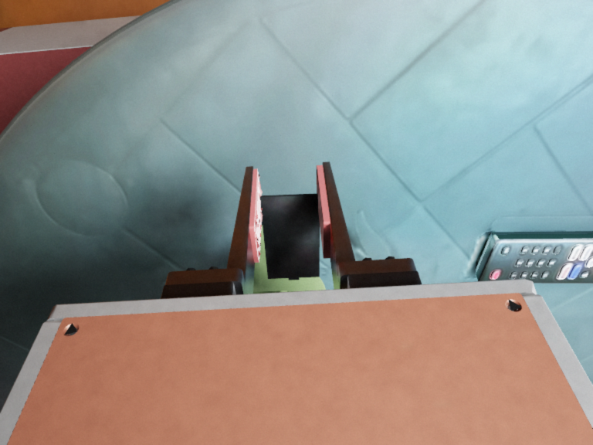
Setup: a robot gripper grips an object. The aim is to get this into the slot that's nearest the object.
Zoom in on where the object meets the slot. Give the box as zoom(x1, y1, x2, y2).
zoom(190, 170, 430, 410)
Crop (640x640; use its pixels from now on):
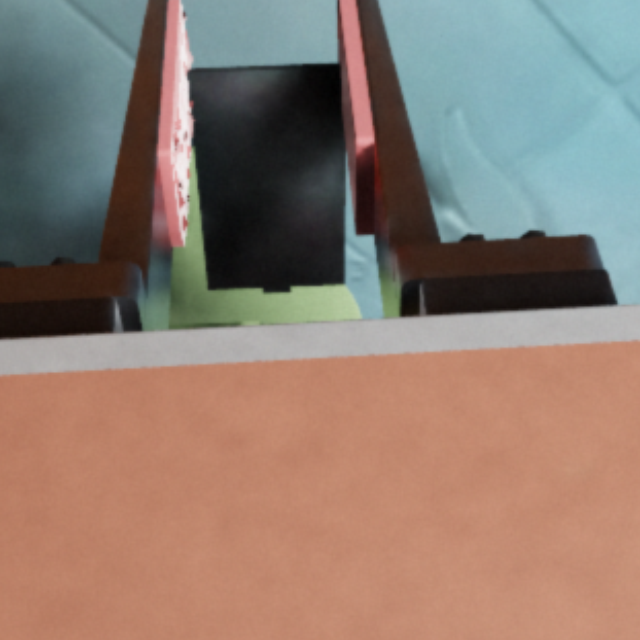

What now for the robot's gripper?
Tilt the object's tail end 3° away from the camera, pivoting on its leading end. Move the object 15.4 mm left and 20.9 mm away from the camera. Then slide it straight in.

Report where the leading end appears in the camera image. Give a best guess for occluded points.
x=276, y=290

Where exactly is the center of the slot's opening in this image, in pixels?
x=210, y=331

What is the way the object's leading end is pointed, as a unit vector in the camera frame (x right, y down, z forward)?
[0.03, 0.79, 0.61]

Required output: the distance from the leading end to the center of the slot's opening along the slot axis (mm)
29.7 mm

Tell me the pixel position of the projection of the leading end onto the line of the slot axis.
x=202, y=234

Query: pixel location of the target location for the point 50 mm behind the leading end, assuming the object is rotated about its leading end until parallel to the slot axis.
x=267, y=88

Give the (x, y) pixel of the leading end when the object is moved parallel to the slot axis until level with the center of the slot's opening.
x=281, y=390
